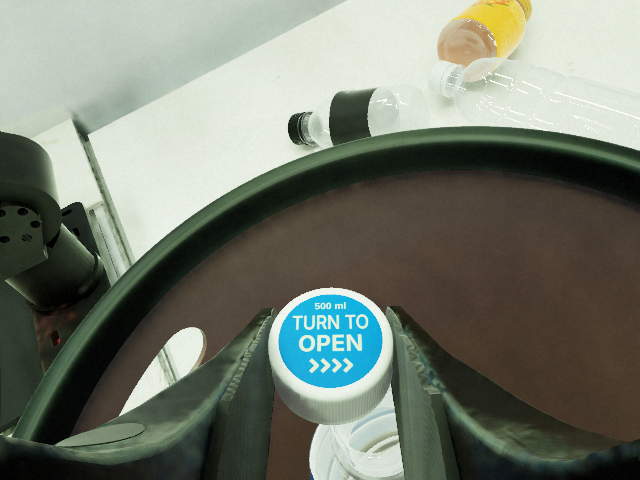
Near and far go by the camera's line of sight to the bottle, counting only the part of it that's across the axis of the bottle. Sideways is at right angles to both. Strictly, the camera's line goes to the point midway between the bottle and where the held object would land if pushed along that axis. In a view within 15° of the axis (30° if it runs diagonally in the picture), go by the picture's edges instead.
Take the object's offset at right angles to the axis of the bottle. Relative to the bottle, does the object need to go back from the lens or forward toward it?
Forward toward the lens, 7 mm.
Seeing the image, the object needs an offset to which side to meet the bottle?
The right
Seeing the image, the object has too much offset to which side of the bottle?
The left
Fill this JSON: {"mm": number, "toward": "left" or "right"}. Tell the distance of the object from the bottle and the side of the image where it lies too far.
{"mm": 4, "toward": "left"}
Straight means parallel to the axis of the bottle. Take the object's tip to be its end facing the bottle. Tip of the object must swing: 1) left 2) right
2
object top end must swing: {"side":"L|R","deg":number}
{"side":"L","deg":10}
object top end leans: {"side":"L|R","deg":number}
{"side":"R","deg":10}
